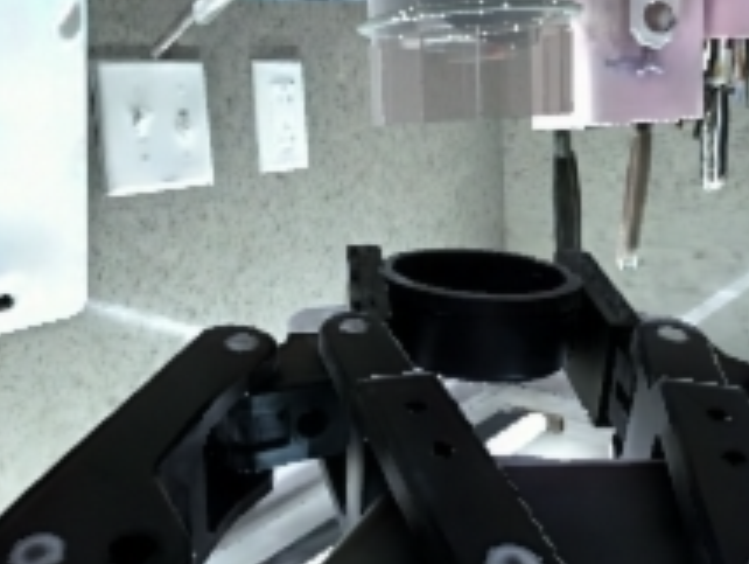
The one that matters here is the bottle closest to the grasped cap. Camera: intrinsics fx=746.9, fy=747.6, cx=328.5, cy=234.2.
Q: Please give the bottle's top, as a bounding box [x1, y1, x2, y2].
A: [374, 113, 573, 125]

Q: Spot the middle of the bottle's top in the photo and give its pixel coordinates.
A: (471, 119)

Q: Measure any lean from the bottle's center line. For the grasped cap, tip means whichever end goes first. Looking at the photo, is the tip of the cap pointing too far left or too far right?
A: It's pointing too far right.

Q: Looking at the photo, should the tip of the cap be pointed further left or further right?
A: It should be pointed further left.

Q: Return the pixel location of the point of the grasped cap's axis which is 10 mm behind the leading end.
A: (474, 315)

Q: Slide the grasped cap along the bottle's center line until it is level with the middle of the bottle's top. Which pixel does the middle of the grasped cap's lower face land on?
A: (472, 118)

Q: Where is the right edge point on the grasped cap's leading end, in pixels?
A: (582, 276)

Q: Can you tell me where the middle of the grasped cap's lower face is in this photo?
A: (477, 269)
